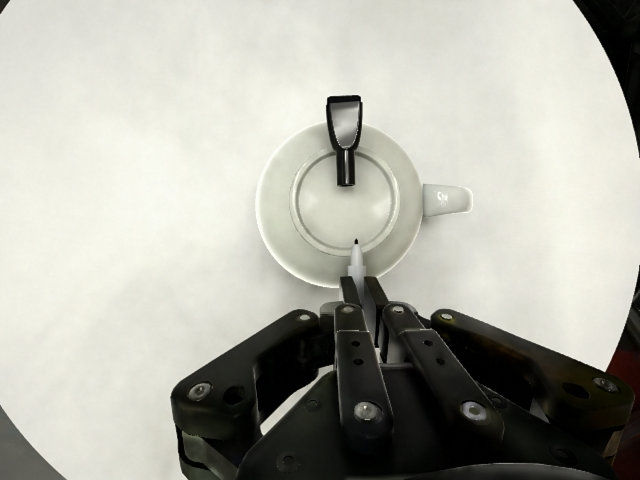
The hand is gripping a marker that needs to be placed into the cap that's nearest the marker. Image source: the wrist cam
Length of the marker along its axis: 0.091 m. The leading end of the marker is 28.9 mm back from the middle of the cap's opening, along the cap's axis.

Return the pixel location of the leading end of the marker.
(356, 237)
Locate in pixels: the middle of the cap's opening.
(346, 185)
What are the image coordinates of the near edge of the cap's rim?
(346, 184)
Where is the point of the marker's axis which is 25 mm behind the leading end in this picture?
(356, 281)
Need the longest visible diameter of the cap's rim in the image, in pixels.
14 px
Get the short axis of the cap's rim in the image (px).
2 px
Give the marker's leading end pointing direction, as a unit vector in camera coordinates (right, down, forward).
[0.00, -1.00, 0.10]
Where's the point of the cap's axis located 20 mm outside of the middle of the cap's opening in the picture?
(347, 222)
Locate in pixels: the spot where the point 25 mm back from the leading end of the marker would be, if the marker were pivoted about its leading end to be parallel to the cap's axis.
(357, 281)
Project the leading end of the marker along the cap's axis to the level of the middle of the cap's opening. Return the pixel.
(354, 186)
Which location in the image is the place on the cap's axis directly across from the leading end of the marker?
(347, 238)
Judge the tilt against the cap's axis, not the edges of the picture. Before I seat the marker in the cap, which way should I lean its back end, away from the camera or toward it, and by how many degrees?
Away from the camera, by 8 degrees.
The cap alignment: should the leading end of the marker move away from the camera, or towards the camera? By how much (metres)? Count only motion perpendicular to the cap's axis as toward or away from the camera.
Can't tell exactly from this view: probably between 0.0210 m towards and 0.0030 m towards. I'd look again from closer, or from another side.
